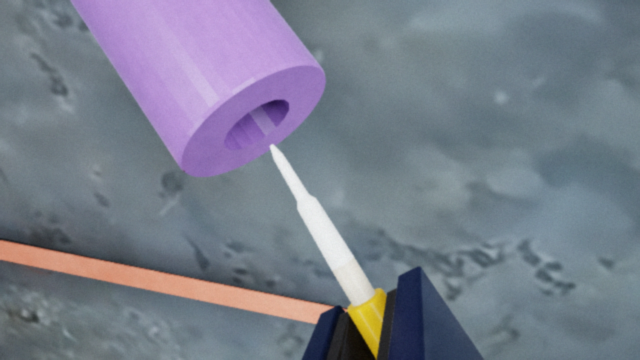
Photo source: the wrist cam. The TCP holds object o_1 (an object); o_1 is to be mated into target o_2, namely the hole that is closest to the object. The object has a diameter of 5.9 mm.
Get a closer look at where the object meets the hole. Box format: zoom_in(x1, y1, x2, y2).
zoom_in(180, 10, 450, 280)
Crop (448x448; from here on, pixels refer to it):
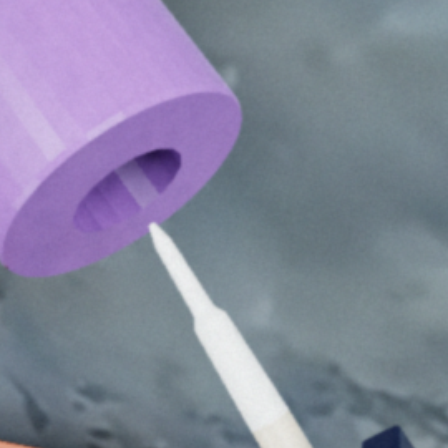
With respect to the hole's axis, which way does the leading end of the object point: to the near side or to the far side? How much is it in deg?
Near side, 11 deg
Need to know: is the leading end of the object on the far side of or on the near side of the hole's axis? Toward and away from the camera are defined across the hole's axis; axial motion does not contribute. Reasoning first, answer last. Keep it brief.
Leading end at [151, 224], hole at [128, 191]
Gap along the axis ≈ 5.0 mm
Pushed straight in, it lands at [120, 181]
Its miss has a component of 13.3 px to the near side
Scale that way ≈ 4.22 px/mm
Offset = 13.3 / 4.22 = 3.2 mm
Final answer: Near side
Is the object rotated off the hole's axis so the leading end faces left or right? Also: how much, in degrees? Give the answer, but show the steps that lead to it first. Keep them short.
Leading end at [151, 224]
20 mm back along its center line: [269, 419]
If it were straight, that would be at [286, 411]
The difference has a component of 18.9 px left
At about 11.81 px/mm, that's 18.9 / 11.81 = 1.6 mm
Its tail end leans asin(1.6 / 20) = 5° that way, so its leading end points right
Final answer: Right, 5 deg
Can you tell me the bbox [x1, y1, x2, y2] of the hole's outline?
[72, 148, 181, 232]
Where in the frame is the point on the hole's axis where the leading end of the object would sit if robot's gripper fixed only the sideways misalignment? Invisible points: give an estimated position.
[158, 233]
